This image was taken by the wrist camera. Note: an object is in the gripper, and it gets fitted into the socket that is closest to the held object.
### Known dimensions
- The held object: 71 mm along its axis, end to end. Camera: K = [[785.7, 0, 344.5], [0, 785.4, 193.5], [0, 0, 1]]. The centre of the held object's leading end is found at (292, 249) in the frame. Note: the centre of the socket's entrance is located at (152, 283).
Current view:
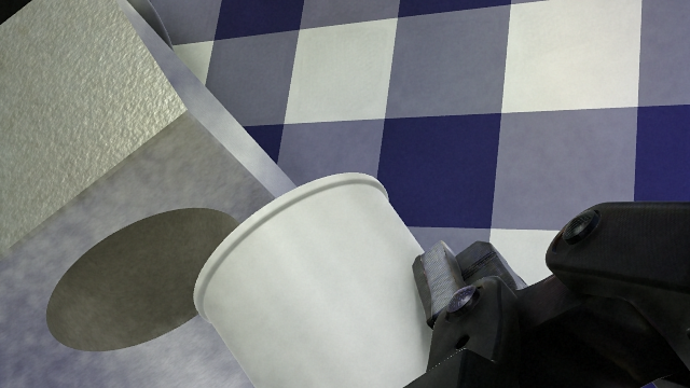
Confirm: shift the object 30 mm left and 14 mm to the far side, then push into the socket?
Not yet. Swing the object's tail end 4 degrees to the near side, pivoting on its leading end. Then make that move, and slide it straight in.
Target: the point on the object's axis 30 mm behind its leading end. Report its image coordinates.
(371, 365)
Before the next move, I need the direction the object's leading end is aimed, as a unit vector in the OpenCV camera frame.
[-0.53, -0.71, 0.46]
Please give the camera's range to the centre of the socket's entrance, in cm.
18.7 cm
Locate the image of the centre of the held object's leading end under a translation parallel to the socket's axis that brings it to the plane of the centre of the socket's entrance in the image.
(250, 185)
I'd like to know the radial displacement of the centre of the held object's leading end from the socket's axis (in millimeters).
33 mm
